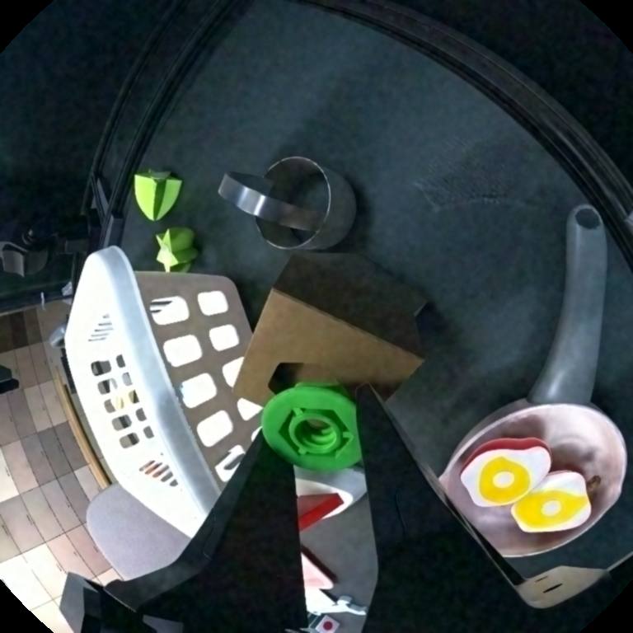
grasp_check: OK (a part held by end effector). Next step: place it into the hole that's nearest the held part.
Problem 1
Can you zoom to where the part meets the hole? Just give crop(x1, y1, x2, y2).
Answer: crop(220, 270, 430, 480)
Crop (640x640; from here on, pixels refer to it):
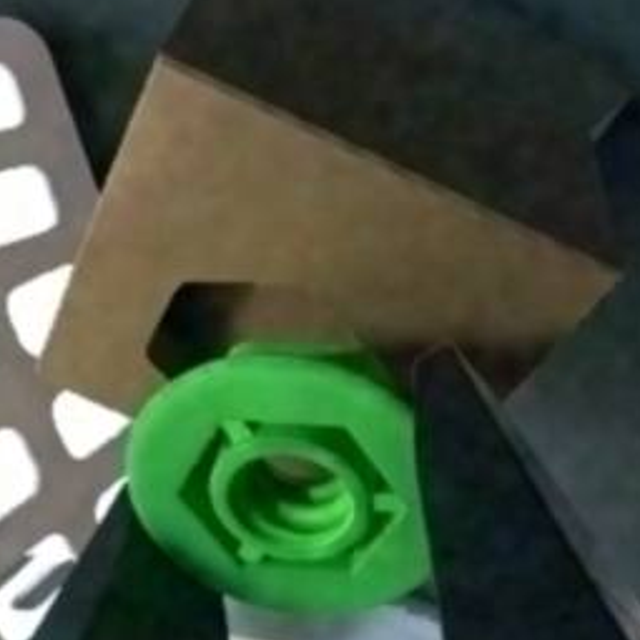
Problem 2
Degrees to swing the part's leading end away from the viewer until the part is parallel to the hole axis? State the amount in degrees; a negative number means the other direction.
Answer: -14
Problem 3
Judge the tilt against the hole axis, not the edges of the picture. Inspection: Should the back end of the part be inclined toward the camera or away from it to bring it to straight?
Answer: The back end should be inclined 14° away from the camera.
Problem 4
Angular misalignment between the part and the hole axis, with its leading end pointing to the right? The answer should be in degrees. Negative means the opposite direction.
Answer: 4
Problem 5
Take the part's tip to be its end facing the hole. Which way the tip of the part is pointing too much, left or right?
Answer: It points too much to the right.
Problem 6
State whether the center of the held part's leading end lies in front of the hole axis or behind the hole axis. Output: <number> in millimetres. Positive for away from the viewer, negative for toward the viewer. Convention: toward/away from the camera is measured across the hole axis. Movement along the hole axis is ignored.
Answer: -1.4
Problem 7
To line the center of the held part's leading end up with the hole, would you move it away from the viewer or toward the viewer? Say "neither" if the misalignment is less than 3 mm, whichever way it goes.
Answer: neither
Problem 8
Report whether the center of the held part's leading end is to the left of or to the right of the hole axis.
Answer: right
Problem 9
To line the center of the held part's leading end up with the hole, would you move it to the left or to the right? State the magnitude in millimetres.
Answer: 7.3 mm left
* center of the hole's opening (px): (258, 361)
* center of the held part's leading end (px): (308, 433)
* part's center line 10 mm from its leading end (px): (293, 491)
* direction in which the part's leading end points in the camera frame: [0.17, -0.31, 0.94]
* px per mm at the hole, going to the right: 8.3
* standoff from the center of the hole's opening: 10.3 mm
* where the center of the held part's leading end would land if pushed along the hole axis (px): (320, 366)
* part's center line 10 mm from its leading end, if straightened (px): (296, 508)
